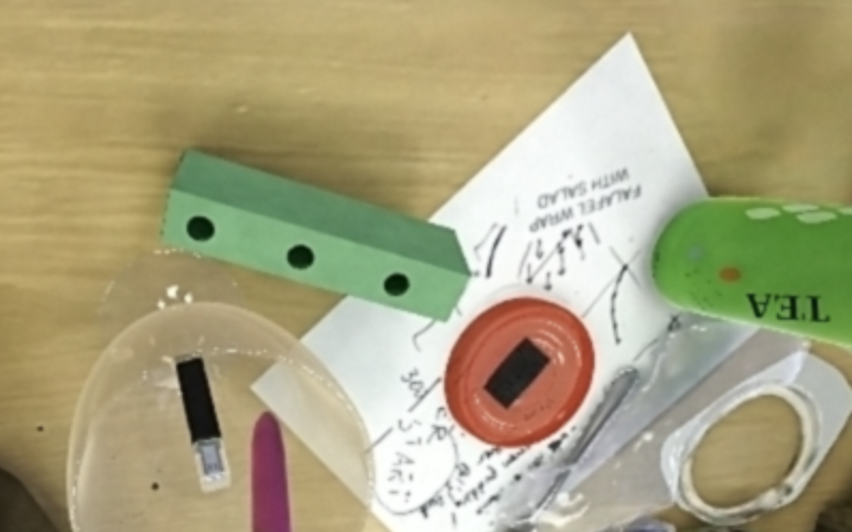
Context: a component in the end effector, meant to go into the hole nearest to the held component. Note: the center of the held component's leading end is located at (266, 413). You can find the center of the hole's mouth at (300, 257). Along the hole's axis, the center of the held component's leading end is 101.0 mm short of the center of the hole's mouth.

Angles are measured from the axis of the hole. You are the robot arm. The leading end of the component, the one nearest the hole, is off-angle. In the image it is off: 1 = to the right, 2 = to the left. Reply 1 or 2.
2

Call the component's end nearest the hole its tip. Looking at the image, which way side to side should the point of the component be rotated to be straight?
Right

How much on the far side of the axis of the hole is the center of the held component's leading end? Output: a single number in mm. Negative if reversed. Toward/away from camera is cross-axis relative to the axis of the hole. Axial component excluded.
3

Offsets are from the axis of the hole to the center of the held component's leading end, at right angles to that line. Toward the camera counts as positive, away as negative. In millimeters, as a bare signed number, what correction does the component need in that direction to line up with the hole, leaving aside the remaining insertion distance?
3
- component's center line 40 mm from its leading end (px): (271, 508)
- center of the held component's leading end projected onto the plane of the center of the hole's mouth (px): (280, 263)
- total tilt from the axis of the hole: 5.0°
